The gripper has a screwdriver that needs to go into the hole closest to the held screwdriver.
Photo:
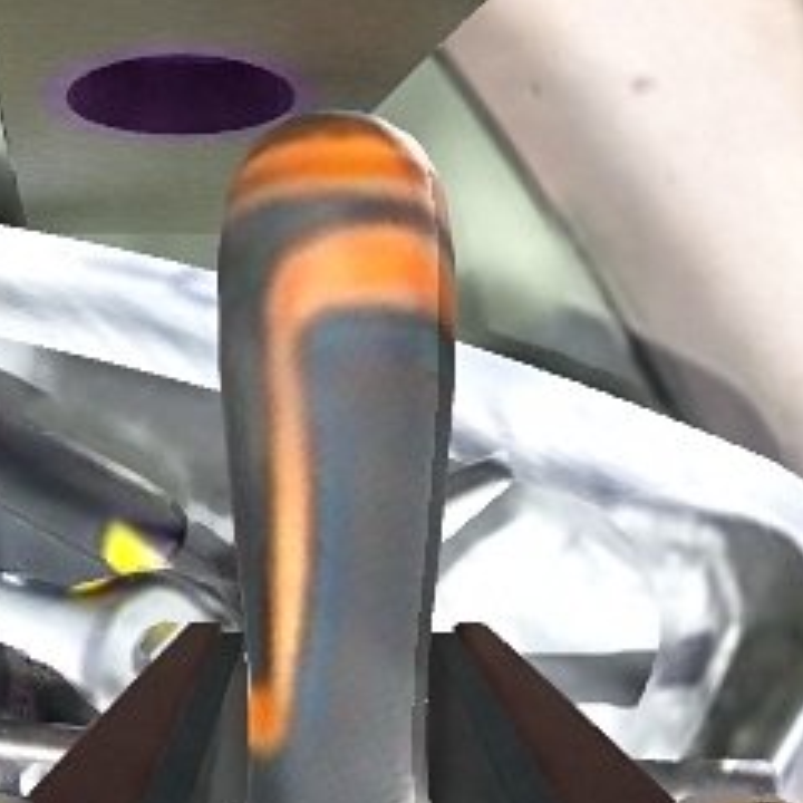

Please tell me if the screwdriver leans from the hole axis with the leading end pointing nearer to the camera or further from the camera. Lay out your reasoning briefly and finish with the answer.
If it were straight, the screwdriver would be seen about 70° from end-on
It's seen about 65° from end-on
Its rear end leans 70 - 65 = 5° nearer to the camera, so its leading end points further from the camera
So: further
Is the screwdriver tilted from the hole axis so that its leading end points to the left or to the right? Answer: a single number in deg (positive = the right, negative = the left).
0
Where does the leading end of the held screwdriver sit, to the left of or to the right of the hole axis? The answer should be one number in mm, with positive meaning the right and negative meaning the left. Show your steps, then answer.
Leading end at (334, 126), hole at (180, 99)
Gap along the axis ≈ 4.4 mm
Pushed straight in, it lands at (334, 94)
Its miss has a component of 154.3 px to the right
Scale that way ≈ 8.13 px/mm
Offset = 154.3 / 8.13 = 19.0 mm
So: 19.0
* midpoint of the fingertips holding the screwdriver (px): (337, 712)
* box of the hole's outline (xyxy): [66, 54, 296, 135]
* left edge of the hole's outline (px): (67, 105)
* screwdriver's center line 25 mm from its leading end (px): (337, 316)
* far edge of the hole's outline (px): (188, 135)
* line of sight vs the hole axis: 68 degrees
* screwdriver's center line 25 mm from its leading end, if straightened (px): (333, 319)
